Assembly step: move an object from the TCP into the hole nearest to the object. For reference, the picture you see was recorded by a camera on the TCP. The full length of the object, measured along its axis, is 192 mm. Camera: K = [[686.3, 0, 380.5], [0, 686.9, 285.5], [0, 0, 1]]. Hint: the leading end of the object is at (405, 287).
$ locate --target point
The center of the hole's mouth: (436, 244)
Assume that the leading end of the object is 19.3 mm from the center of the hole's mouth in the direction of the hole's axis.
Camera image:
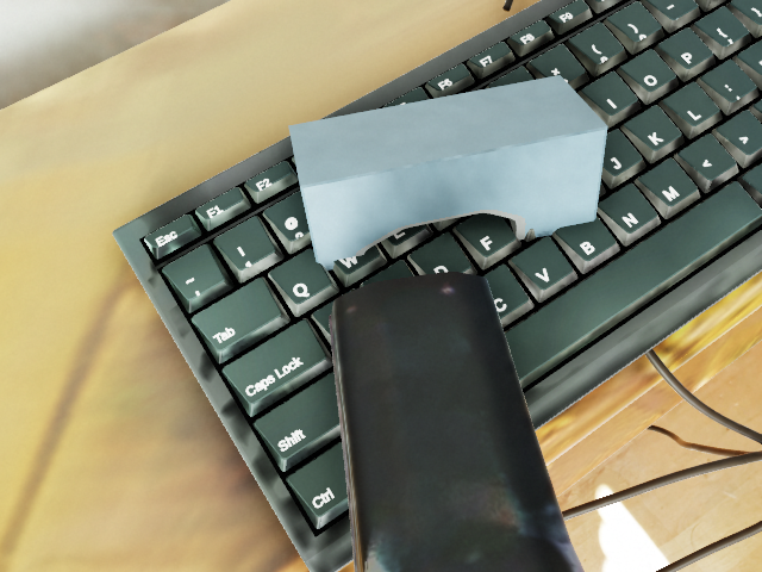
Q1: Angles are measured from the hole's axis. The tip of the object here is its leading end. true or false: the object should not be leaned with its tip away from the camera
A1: false

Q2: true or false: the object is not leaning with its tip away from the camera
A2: true

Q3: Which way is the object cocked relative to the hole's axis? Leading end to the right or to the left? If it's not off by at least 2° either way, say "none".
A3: right

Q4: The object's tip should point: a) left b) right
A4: a

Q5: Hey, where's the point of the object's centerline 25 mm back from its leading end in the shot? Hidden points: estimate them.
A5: (416, 349)

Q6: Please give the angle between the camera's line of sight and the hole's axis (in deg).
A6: 40

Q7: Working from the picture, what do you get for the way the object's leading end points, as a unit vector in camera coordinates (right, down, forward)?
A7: [-0.11, -0.71, 0.69]

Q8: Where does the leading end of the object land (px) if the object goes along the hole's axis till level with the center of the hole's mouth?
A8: (393, 250)

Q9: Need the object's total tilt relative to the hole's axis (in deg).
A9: 7
